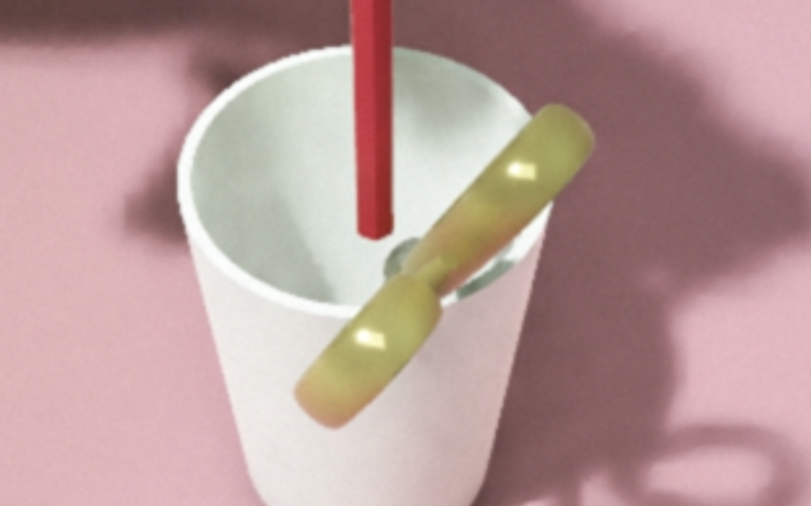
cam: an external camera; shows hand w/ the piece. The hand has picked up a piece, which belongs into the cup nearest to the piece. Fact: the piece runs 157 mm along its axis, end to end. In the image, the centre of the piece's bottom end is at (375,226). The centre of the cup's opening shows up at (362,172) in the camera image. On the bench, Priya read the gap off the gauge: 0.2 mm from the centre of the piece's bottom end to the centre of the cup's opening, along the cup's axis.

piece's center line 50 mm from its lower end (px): (372,50)
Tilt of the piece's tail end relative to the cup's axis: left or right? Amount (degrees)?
0°
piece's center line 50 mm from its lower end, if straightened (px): (372,53)
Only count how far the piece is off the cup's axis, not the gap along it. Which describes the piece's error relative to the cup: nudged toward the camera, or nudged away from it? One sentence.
It's nudged toward the camera.
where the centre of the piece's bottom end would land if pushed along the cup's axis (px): (375,227)
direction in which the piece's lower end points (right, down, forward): [0.10, 0.73, 0.68]
